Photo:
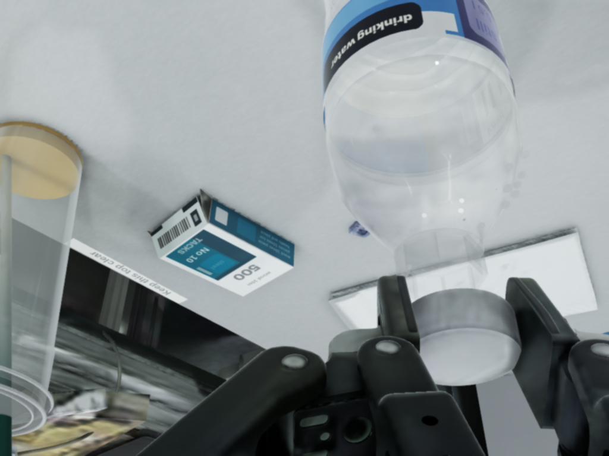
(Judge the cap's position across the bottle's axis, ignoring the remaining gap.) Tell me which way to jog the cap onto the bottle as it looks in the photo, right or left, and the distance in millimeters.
Left, 2.0 millimeters
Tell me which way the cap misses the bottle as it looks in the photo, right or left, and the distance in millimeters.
Right, 2.0 millimeters
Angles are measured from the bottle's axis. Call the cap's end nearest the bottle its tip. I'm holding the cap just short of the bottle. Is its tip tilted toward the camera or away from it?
Away from the camera.
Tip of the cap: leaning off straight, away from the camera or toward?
Away
